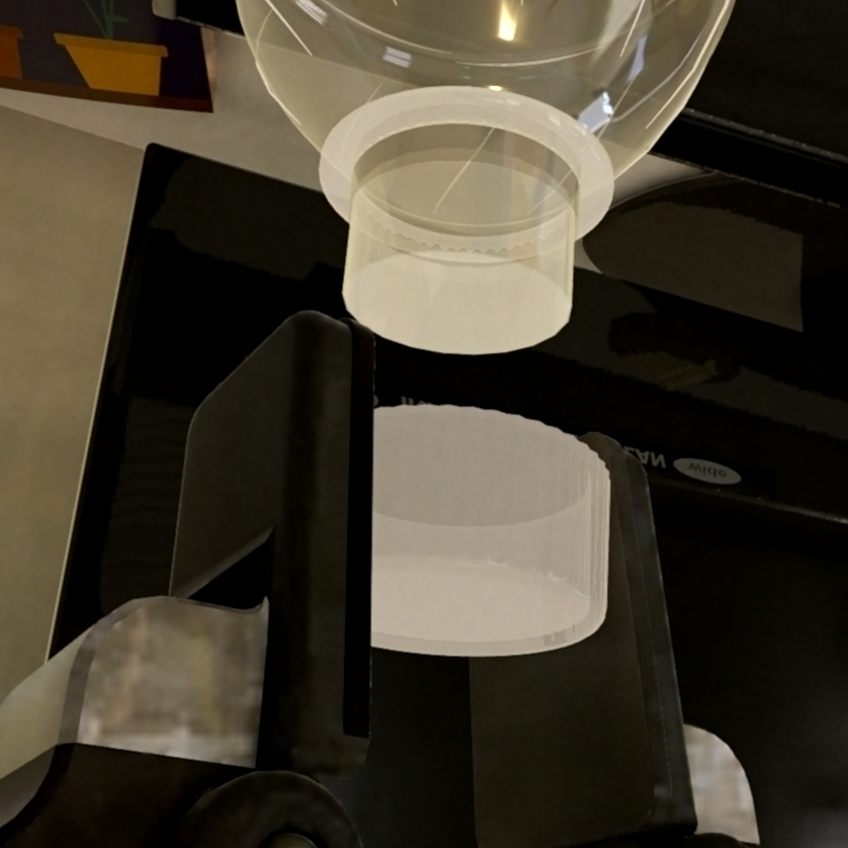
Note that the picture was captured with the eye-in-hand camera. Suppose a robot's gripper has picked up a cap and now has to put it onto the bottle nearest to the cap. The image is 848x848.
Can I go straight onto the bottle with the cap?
No. Tilt the cap's rear end 6.6° away from the viewer, pivoting on its leading end. Move the cap 0.6 mm to the left and 7.5 mm away from the viewer. Then slide it straight on.
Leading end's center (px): (450, 477)
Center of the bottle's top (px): (456, 308)
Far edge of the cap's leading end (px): (445, 531)
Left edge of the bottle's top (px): (342, 299)
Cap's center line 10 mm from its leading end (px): (442, 580)
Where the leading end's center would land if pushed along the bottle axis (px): (465, 274)
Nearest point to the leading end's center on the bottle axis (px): (442, 498)
